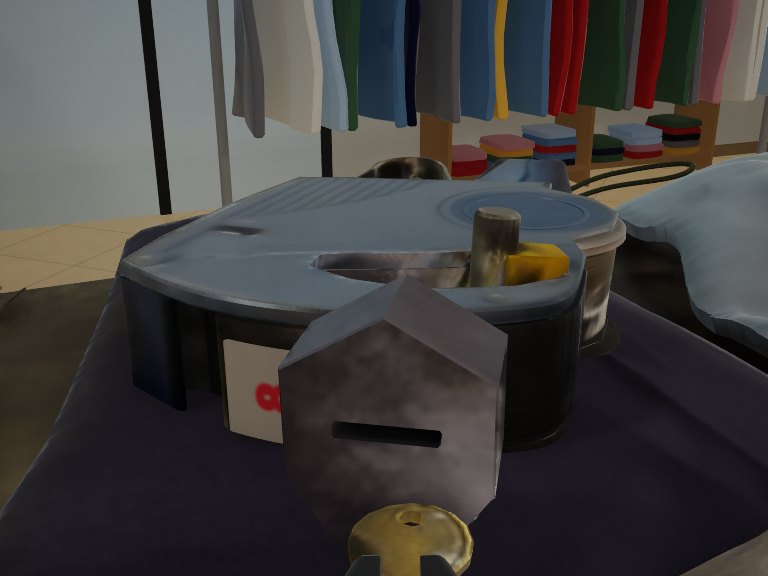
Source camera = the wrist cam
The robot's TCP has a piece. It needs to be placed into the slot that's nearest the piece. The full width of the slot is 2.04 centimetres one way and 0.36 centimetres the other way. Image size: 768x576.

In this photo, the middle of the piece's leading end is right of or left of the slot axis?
Right

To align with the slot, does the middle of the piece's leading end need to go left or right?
Left

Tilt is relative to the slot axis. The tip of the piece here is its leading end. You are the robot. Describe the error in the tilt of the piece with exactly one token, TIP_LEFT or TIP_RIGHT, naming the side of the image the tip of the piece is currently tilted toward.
TIP_LEFT

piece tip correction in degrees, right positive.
9

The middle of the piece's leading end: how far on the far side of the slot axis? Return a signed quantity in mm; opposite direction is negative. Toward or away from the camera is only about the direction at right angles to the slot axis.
0.1

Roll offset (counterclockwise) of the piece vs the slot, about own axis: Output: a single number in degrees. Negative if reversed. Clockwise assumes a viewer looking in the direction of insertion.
1
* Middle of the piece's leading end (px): [409, 507]
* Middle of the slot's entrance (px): [385, 434]
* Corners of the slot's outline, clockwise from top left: [330, 420], [442, 430], [441, 448], [331, 437]
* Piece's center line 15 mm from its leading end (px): [408, 570]
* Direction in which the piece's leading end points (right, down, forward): [0.05, -0.36, 0.93]
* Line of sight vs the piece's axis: 36°
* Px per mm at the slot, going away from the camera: 4.7
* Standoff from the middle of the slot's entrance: 17.4 mm
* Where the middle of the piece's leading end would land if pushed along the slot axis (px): [426, 450]
